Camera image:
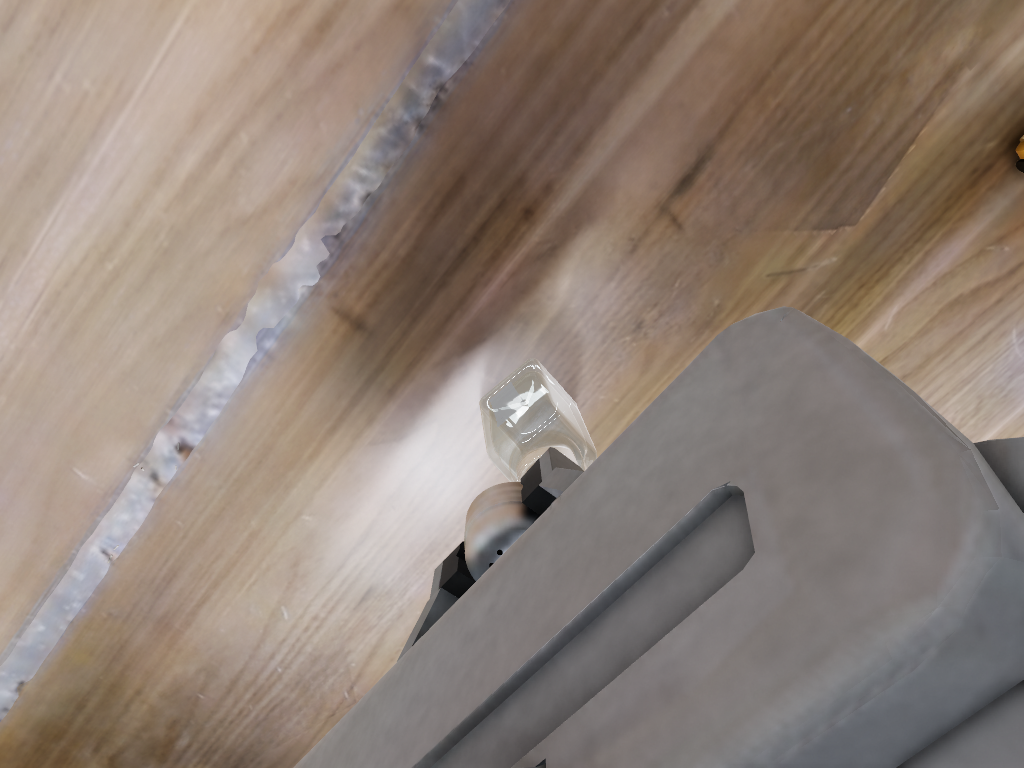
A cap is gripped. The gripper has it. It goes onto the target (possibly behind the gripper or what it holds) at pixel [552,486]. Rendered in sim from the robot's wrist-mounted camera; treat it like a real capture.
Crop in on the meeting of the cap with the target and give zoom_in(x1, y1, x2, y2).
zoom_in(420, 420, 710, 710)
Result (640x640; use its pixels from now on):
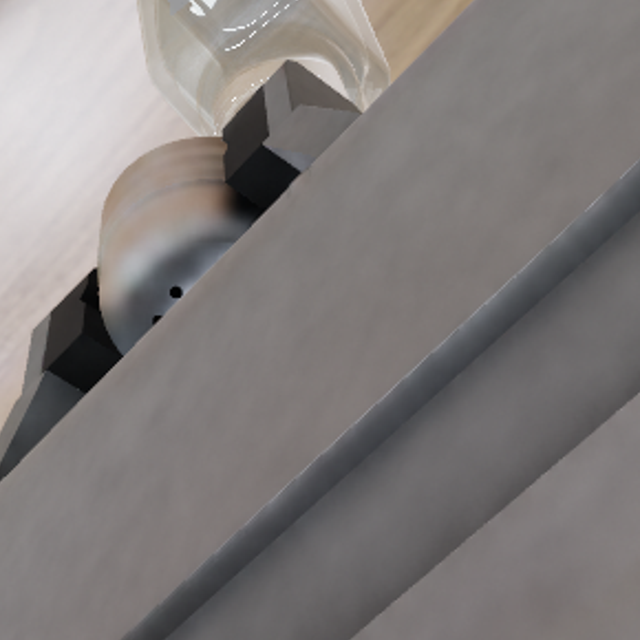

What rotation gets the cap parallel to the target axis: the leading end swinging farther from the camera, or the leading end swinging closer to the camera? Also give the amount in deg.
3 degrees farther
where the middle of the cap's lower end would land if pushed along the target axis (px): (196, 154)
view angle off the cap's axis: 36 degrees
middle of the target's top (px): (291, 146)
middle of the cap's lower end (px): (206, 228)
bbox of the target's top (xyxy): [206, 68, 376, 222]
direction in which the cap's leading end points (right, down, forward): [-0.02, -0.36, 0.93]
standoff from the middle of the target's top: 23 mm
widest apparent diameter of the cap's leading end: 212 px
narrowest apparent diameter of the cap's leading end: 177 px
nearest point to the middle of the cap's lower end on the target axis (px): (312, 218)
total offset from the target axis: 16 mm
